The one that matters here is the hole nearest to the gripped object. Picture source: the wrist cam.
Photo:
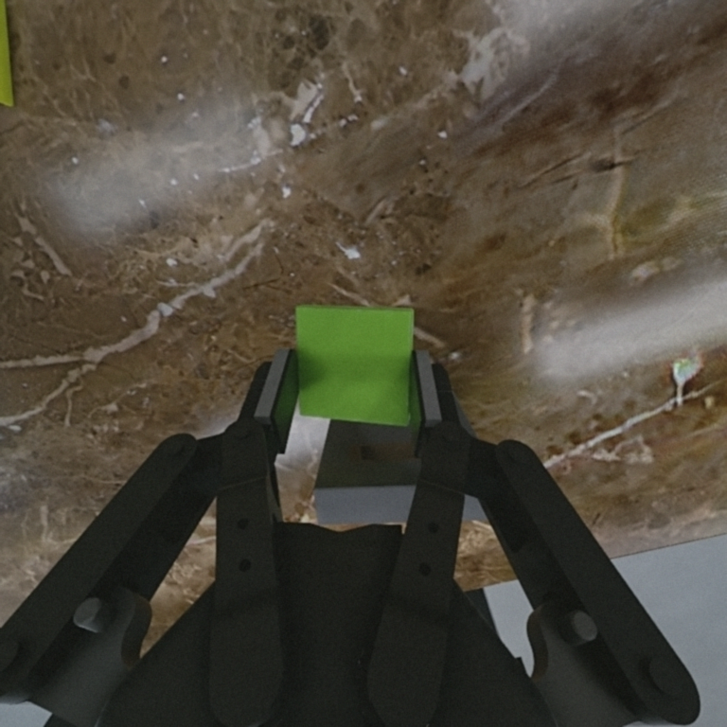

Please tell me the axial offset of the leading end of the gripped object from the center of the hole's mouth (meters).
0.0249 m

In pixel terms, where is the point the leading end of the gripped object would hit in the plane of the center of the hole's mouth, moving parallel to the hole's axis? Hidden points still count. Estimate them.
(358, 464)

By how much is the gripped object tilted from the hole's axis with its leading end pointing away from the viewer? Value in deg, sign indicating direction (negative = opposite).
-6.1

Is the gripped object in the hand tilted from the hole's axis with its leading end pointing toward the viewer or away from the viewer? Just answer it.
Toward

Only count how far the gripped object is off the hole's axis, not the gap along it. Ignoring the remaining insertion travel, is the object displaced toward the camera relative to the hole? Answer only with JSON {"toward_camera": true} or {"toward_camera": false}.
{"toward_camera": true}

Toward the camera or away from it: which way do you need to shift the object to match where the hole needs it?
Away

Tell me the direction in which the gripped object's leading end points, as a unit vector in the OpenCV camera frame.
[-0.01, 0.97, 0.24]

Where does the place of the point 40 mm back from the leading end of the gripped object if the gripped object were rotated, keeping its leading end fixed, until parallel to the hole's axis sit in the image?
(347, 329)

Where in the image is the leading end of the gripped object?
(354, 417)

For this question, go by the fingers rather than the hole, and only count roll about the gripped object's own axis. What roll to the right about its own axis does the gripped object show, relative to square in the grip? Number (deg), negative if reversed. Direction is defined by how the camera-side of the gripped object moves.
-10.9

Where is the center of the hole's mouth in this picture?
(411, 450)

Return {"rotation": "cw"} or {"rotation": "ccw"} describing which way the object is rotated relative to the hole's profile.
{"rotation": "cw"}

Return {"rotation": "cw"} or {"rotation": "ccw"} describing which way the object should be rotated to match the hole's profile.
{"rotation": "ccw"}

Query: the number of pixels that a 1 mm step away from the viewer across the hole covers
1.2
